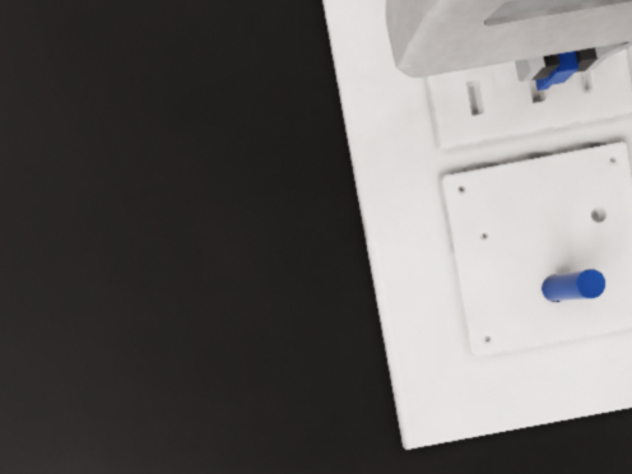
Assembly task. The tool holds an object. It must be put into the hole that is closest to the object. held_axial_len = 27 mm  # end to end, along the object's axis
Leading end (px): (541, 75)
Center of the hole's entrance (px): (538, 85)
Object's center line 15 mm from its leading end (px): (554, 62)
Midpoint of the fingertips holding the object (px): (551, 64)
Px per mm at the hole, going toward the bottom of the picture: 1.8
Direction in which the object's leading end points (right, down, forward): [-0.01, 0.02, 1.00]
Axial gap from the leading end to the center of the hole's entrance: 10.0 mm
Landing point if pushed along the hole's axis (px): (534, 82)
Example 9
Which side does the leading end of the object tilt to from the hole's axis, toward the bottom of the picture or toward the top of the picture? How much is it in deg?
4 deg down
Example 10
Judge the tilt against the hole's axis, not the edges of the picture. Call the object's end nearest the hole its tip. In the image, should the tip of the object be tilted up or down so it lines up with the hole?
up
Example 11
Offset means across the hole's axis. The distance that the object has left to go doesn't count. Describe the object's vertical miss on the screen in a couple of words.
Too far up
